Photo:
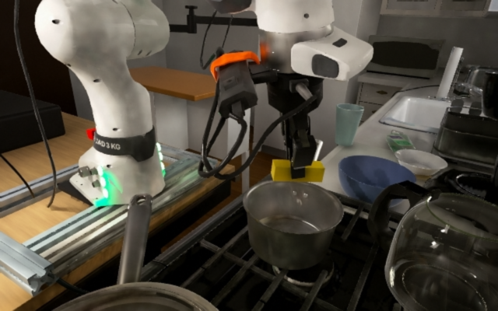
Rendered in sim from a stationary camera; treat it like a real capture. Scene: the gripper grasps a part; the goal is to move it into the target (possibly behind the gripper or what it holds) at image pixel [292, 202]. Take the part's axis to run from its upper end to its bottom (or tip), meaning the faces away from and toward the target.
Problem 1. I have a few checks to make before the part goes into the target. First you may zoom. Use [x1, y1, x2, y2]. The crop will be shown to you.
[210, 90, 400, 280]
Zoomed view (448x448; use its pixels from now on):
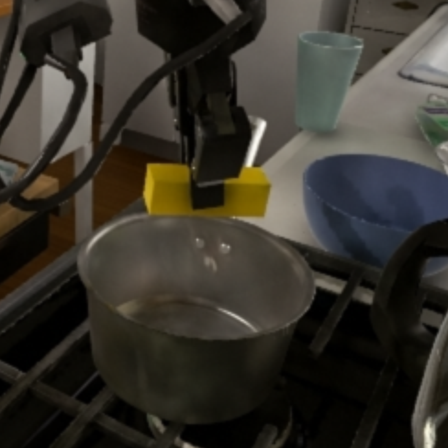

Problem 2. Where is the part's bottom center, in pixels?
(203, 206)

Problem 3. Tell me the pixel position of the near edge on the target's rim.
(185, 333)

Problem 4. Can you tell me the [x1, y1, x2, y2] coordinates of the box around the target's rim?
[82, 211, 308, 335]

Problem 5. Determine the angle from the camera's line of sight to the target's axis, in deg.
58

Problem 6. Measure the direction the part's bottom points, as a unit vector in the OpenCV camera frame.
[-0.08, 0.89, 0.44]

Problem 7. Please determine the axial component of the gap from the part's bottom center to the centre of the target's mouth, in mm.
24.6

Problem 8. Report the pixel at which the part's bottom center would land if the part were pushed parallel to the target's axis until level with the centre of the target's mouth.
(199, 237)
